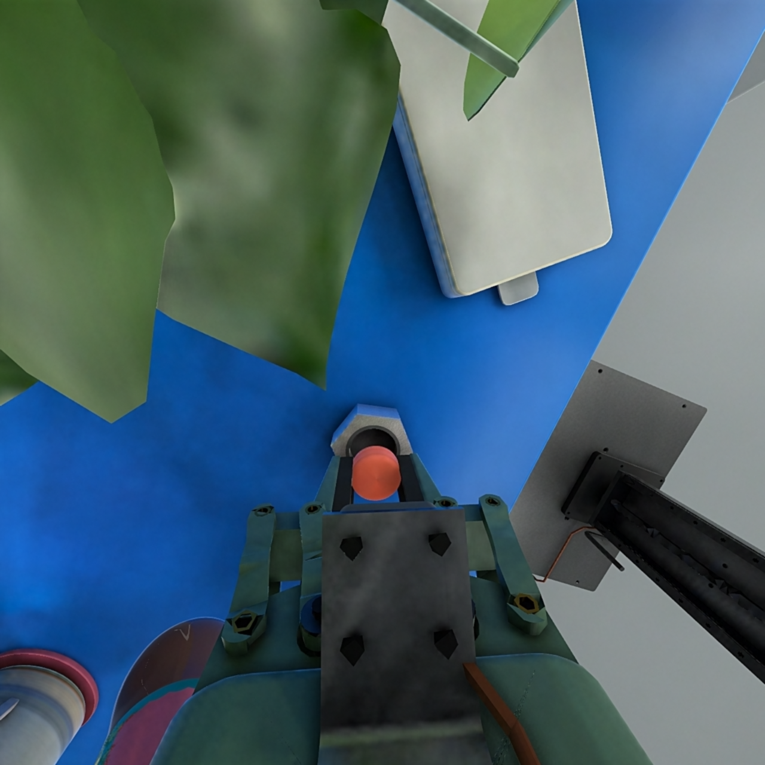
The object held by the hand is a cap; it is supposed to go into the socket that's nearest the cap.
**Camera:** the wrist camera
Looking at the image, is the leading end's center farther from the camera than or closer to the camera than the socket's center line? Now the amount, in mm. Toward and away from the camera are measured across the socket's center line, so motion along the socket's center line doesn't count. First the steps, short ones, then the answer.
Leading end at [374, 466], socket at [373, 451]
Gap along the axis ≈ 11.3 mm
Pushed straight in, it lands at [374, 457]
Its miss has a component of 6.7 px farther from the camera
Scale that way ≈ 1.47 px/mm
Offset = 6.7 / 1.47 = 4.6 mm
Final answer: Farther, 4.6 mm
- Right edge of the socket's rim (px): [396, 449]
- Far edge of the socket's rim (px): [374, 472]
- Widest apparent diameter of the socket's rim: 48 px
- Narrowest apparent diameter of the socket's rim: 44 px
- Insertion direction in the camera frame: [-0.06, -0.22, 0.97]
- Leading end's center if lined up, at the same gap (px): [373, 459]
